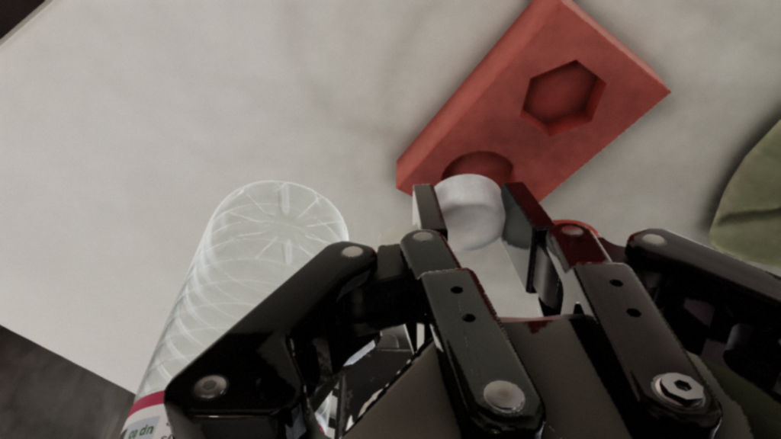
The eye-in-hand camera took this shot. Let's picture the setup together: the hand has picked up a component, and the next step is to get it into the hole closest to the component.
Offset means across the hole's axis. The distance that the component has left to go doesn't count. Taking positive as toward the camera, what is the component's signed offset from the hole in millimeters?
+4.4 mm
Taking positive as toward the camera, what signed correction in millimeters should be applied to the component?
-4.4 mm
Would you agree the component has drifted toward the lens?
Yes
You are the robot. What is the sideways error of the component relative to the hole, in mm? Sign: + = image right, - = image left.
-6.2 mm
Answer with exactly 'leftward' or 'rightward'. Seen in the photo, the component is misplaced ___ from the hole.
leftward
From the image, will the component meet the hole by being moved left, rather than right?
No
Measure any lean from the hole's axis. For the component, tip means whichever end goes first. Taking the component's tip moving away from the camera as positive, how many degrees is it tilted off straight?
-4°
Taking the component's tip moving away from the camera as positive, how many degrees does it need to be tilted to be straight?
4°
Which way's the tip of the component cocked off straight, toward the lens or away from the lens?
Toward
